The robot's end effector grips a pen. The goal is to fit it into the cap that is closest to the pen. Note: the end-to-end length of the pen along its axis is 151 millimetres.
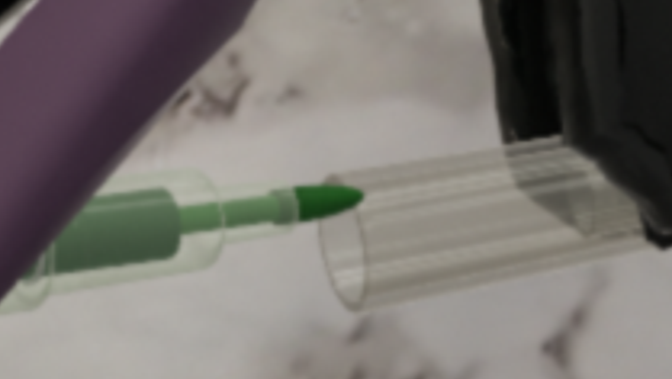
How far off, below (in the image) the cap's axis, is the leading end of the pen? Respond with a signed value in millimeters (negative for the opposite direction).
-3.2
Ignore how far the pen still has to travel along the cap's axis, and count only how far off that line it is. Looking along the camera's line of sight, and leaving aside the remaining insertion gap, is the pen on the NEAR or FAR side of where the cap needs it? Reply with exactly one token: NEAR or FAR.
NEAR
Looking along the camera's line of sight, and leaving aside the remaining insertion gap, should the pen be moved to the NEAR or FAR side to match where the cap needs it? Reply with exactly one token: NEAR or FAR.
FAR
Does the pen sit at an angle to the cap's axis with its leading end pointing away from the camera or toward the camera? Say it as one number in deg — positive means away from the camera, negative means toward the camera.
8
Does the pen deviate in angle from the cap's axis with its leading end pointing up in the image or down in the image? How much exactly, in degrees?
down, 3 degrees
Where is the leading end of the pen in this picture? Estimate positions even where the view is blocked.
(364, 195)
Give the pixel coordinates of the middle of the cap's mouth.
(343, 244)
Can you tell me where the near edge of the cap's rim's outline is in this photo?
(361, 240)
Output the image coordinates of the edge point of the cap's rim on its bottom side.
(354, 301)
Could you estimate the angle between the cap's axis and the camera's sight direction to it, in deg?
71 degrees
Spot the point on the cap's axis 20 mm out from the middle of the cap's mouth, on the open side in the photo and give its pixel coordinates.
(84, 295)
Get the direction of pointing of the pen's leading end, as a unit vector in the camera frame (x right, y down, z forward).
[0.86, -0.11, 0.50]
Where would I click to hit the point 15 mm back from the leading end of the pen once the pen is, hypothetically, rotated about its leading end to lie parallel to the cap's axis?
(168, 233)
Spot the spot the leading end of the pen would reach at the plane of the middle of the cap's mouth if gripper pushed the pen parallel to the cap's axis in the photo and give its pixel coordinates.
(367, 195)
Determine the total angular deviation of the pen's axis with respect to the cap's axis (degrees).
8 degrees
